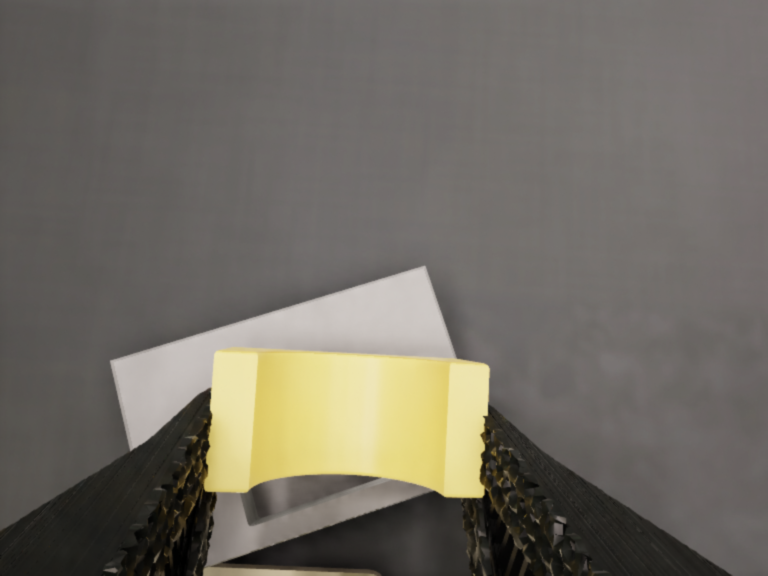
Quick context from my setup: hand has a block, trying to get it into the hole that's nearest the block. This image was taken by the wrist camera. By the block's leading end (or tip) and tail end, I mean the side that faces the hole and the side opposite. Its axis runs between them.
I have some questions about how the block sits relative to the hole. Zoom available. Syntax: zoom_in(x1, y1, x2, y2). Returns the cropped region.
zoom_in(180, 166, 590, 576)
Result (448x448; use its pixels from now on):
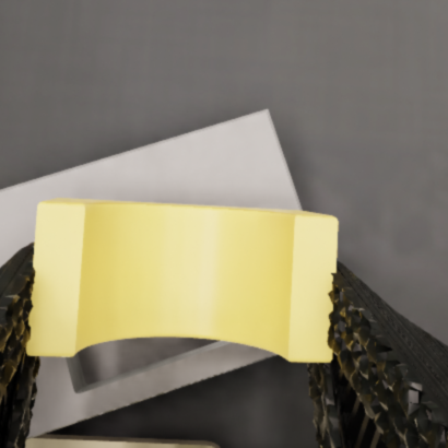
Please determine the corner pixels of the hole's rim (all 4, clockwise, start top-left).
(46, 282), (258, 214), (294, 322), (75, 395)
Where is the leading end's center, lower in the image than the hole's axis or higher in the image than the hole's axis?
Higher
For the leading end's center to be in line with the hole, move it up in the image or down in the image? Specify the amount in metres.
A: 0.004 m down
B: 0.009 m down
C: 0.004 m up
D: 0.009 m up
B
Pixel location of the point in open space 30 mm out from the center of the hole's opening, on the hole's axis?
(163, 305)
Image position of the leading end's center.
(177, 266)
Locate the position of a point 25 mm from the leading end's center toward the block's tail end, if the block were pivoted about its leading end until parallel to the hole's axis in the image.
(173, 262)
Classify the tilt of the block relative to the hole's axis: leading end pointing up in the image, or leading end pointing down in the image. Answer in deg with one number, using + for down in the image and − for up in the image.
-8
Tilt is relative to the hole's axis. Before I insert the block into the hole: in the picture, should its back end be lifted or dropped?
Lifted
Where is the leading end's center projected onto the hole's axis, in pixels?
(165, 304)
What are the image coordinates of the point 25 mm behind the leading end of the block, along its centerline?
(186, 282)
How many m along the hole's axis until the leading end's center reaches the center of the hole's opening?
Hard to tell from nearly end-on: about 0.018 to 0.038 m. A side view would settle it.
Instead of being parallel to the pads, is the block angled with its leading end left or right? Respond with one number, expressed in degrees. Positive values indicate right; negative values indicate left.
-2
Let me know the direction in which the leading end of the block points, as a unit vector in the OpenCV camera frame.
[-0.13, 0.07, 0.99]
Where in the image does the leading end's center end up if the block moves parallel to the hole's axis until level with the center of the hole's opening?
(181, 268)
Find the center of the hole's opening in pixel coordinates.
(169, 302)
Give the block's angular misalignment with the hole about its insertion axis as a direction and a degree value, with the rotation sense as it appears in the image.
clockwise 20 deg
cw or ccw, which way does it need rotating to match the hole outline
ccw
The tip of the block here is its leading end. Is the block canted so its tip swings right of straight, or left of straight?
Left
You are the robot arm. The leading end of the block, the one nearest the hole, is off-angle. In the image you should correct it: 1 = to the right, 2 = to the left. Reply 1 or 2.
1
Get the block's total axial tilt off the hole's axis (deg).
10 degrees
